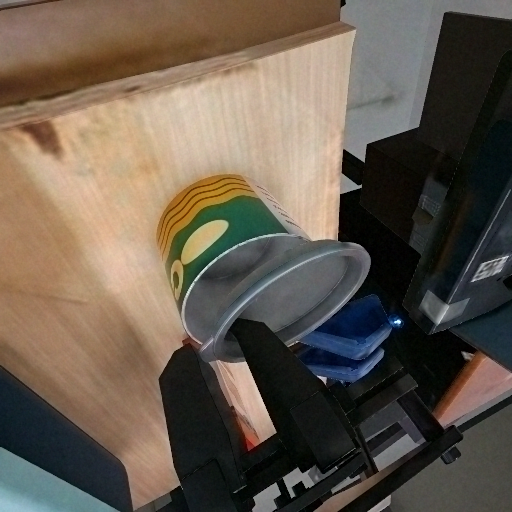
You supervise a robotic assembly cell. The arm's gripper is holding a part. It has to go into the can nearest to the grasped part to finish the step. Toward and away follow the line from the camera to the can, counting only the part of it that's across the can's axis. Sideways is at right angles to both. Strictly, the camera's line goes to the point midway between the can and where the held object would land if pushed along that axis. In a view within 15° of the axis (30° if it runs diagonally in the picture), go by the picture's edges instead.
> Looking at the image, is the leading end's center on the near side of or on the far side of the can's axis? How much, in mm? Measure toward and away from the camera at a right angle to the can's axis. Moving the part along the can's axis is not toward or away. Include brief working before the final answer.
Leading end at [283, 293], can at [258, 298]
Gap along the axis ≈ 9.3 mm
Pushed straight in, it lands at [273, 277]
Its miss has a component of 9.0 px to the near side
Scale that way ≈ 1.53 px/mm
Offset = 9.0 / 1.53 = 5.9 mm
=> 5.9 mm to the near side
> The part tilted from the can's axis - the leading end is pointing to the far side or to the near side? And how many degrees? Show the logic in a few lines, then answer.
Leading end at [283, 293]
10 mm back along its center line: [297, 314]
If it were straight, that would be at [296, 312]
The difference has a component of 3.4 px to the far side
At about 1.49 px/mm, that's 3.4 / 1.49 = 2.3 mm
Its back end leans asin(2.3 / 10) = 13° that way, so its leading end points to the near side
=> 13 degrees to the near side
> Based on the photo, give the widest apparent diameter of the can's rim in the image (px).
152
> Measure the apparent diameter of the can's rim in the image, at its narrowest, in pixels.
94
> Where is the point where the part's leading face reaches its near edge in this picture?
[266, 260]
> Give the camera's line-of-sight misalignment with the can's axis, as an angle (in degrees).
52
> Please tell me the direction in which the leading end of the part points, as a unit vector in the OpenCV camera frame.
[-0.47, -0.72, 0.51]
